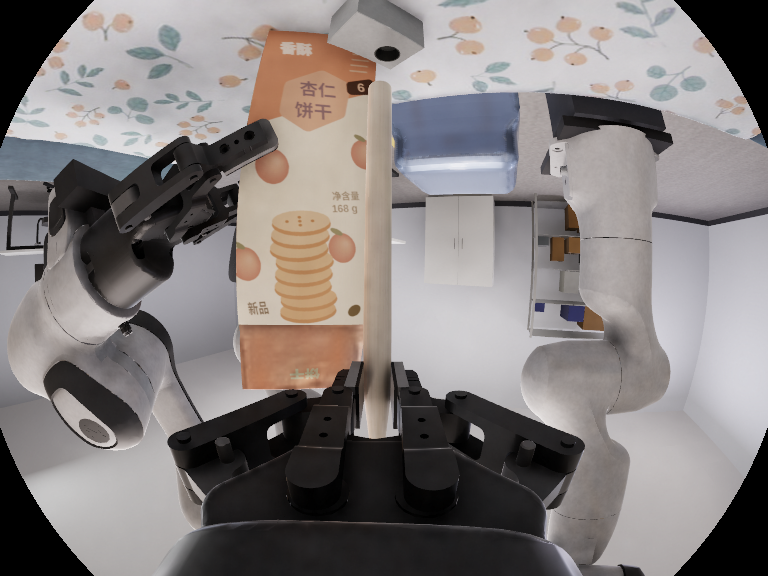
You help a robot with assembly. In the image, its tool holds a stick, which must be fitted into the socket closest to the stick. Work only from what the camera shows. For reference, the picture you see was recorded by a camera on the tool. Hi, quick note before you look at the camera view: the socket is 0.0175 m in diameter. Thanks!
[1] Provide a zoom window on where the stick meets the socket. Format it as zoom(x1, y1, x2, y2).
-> zoom(260, 0, 440, 180)
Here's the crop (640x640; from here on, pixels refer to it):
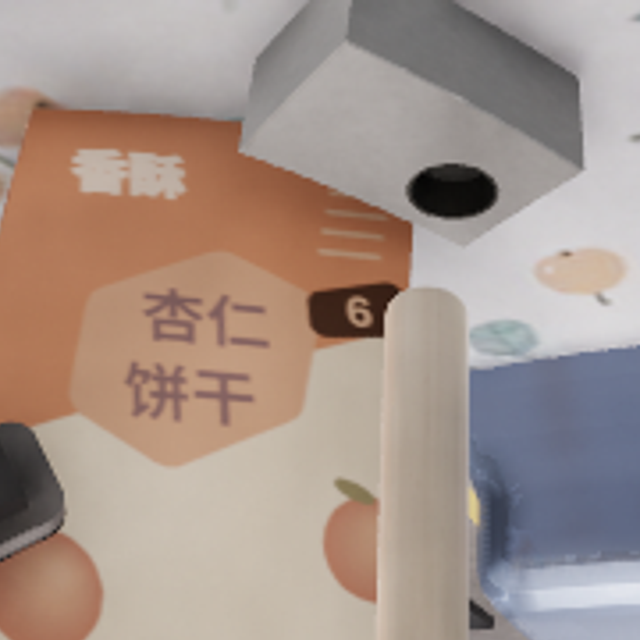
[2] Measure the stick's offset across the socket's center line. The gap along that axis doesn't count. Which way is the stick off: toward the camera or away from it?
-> Toward the camera, 7.4 mm.
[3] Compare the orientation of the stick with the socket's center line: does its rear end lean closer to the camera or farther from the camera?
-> Closer
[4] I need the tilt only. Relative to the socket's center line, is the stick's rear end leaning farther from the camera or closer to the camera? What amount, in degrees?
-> Closer, 6°
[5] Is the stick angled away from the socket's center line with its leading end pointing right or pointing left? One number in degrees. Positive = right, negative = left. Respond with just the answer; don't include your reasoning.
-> -1
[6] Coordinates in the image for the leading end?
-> [427, 301]
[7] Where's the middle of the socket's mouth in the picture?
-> [452, 192]
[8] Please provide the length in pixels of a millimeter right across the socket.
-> 4.8
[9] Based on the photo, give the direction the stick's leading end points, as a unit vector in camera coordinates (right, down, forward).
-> [0.01, -1.00, 0.02]
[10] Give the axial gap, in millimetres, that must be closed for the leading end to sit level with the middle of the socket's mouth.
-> 37.0 mm
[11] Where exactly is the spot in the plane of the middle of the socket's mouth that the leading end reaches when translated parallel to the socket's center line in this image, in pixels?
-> [432, 170]
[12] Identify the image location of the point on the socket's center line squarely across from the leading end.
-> [449, 322]
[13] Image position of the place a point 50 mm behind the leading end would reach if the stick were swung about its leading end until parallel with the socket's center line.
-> [419, 528]
